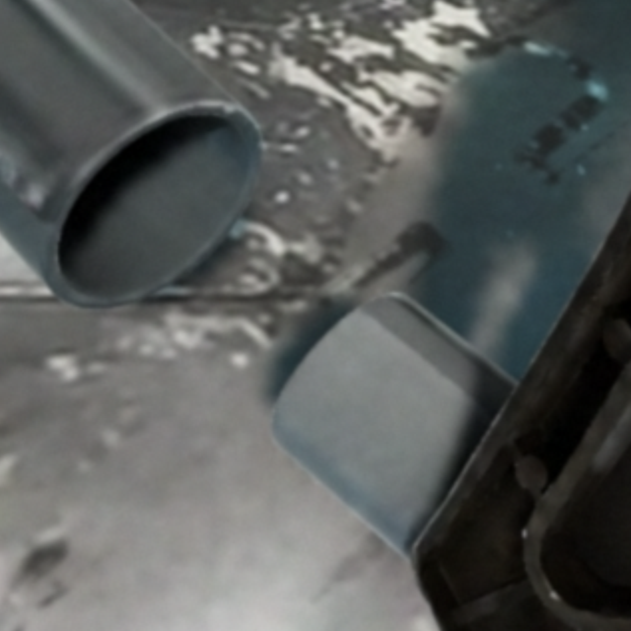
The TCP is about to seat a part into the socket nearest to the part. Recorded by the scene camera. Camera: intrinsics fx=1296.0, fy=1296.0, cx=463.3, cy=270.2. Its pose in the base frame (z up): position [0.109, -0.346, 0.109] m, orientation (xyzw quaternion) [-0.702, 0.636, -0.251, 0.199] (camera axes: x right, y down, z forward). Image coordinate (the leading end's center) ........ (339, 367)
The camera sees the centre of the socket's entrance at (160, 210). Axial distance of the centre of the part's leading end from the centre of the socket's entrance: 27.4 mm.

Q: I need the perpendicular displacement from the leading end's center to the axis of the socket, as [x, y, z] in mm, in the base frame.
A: [-1.1, 1.0, -1.3]
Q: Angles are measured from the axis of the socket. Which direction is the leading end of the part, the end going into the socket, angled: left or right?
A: left
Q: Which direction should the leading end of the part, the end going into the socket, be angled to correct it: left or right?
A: right
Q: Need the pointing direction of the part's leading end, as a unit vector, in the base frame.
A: [0.61, 0.79, -0.02]
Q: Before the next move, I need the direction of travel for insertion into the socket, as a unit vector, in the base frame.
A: [0.68, 0.73, 0.01]
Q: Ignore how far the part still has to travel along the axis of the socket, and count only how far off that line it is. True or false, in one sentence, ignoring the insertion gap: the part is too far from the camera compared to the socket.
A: False, it is not too far from the camera.
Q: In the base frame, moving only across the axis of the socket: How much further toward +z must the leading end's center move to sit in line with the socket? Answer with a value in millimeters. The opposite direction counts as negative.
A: -1.3
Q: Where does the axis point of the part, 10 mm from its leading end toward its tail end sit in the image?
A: (414, 429)
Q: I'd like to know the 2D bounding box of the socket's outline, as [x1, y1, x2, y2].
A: [59, 116, 252, 298]
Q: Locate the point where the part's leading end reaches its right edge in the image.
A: (403, 293)
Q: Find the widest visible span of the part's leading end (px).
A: 197
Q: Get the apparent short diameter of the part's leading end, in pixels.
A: 75
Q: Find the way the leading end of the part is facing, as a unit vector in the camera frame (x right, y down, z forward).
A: [-0.75, -0.56, 0.35]
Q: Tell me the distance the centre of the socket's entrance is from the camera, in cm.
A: 14.0 cm
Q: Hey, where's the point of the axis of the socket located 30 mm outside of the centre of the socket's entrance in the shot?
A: (344, 400)
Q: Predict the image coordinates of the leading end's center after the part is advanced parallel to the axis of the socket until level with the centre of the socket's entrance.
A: (170, 195)
